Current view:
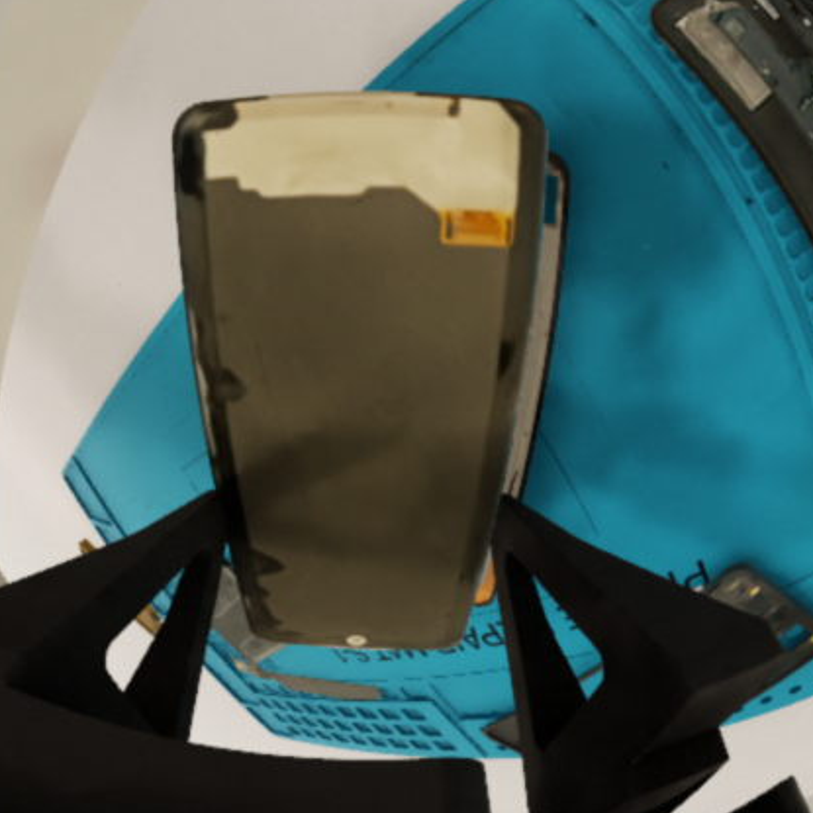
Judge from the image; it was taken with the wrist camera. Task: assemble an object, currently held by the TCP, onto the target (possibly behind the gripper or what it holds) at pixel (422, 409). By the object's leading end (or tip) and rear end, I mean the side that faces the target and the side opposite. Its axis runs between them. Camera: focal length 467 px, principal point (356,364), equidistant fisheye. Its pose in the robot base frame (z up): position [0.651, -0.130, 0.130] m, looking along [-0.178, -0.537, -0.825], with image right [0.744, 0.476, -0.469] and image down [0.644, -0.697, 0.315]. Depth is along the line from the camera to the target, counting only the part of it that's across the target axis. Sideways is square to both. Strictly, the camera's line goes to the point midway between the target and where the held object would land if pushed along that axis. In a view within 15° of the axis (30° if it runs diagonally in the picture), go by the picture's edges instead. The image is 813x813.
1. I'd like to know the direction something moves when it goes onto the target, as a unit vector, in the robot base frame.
[0.00, 0.00, -1.00]
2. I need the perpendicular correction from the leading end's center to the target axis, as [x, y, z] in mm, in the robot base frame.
[1.9, -4.1, 0.0]
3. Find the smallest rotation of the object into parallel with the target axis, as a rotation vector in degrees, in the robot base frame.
[10, -23, 0]
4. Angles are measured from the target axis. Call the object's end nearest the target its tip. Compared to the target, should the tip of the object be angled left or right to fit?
Right.
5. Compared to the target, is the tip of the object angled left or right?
Left.
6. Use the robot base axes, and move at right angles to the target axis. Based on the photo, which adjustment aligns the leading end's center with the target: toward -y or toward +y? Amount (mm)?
4.1 mm -y
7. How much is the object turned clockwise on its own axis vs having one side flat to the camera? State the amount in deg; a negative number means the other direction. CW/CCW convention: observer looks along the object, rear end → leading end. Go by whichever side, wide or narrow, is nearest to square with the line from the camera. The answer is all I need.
-4
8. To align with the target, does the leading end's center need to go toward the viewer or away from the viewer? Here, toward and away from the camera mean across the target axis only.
away
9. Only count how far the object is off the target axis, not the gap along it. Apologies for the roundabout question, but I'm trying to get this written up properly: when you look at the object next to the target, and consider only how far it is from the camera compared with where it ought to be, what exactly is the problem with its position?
It's too close to the camera
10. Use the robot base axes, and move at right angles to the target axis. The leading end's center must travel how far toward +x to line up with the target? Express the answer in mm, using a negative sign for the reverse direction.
1.9
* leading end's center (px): (357,468)
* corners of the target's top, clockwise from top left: (321,145), (573,151), (491,610), (326,553)
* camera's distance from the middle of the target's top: 14.5 cm
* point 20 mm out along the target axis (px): (396,438)
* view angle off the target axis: 32 deg
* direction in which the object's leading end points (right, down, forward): [0.06, -0.41, 0.91]
